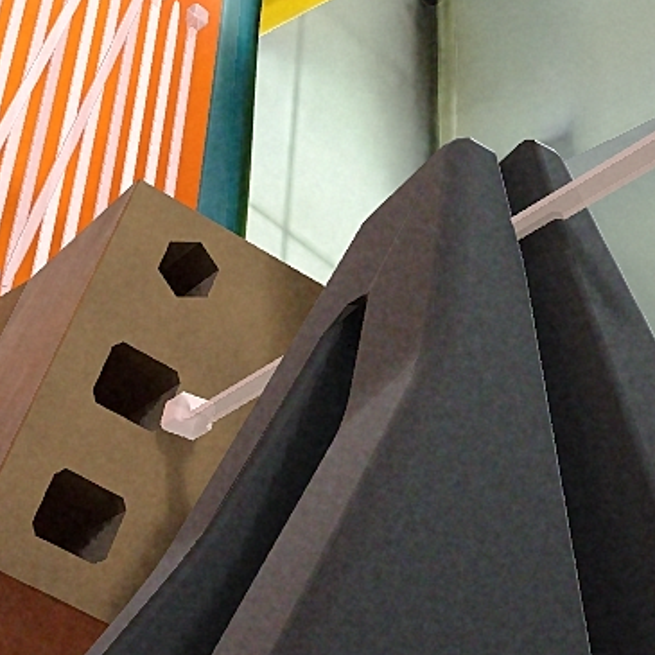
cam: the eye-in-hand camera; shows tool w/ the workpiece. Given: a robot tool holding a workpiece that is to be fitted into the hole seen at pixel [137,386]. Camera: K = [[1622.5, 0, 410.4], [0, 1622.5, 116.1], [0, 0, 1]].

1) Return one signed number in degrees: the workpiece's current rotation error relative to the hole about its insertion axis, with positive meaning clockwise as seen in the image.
-8
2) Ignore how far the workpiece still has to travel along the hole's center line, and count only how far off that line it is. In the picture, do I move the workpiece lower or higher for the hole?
Move it higher in the picture.
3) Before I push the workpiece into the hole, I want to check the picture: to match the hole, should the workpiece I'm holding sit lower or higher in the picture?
higher
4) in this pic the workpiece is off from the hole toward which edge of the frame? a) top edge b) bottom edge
b
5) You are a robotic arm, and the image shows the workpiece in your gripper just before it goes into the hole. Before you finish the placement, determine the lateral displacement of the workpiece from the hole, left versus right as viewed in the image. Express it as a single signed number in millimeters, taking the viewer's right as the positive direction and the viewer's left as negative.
+4.4 mm
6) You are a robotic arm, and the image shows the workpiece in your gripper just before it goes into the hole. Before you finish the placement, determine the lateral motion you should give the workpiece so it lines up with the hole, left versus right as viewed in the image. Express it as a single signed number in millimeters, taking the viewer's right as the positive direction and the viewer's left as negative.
-4.4 mm
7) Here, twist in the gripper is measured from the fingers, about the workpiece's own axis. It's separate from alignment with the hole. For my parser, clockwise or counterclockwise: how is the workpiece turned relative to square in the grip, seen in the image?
counterclockwise
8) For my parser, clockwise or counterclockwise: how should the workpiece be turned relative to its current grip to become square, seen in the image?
clockwise
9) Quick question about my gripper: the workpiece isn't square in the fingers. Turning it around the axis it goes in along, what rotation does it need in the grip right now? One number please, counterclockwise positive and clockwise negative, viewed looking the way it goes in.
-5°
